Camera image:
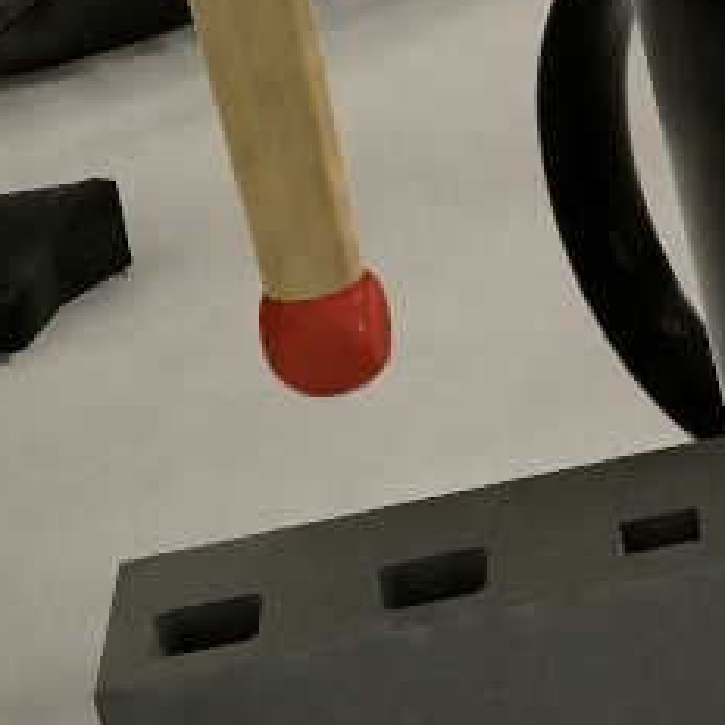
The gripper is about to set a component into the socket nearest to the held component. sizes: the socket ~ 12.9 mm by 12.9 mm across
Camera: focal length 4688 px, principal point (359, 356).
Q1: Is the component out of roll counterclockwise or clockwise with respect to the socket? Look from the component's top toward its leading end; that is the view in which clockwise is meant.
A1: Clockwise

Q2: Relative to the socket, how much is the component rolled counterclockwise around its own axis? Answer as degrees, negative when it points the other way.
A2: -11

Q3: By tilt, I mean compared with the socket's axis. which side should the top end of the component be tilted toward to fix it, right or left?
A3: left

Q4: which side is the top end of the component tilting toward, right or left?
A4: right

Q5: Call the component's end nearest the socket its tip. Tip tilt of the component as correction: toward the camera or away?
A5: As correction, the tip should be tilted 3° toward the camera.

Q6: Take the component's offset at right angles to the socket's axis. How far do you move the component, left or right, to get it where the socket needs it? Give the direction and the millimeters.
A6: 4.4 mm right

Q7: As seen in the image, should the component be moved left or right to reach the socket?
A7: Right

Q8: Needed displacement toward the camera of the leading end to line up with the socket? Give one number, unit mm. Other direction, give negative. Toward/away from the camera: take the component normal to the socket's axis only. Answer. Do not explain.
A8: -6.4

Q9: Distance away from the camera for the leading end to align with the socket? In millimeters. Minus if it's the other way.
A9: 6.4
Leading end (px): (338, 381)
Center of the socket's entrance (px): (430, 579)
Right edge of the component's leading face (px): (390, 369)
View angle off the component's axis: 67 degrees
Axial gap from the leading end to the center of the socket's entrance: 27.8 mm
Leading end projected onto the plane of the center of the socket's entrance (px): (398, 611)
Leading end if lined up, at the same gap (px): (372, 351)
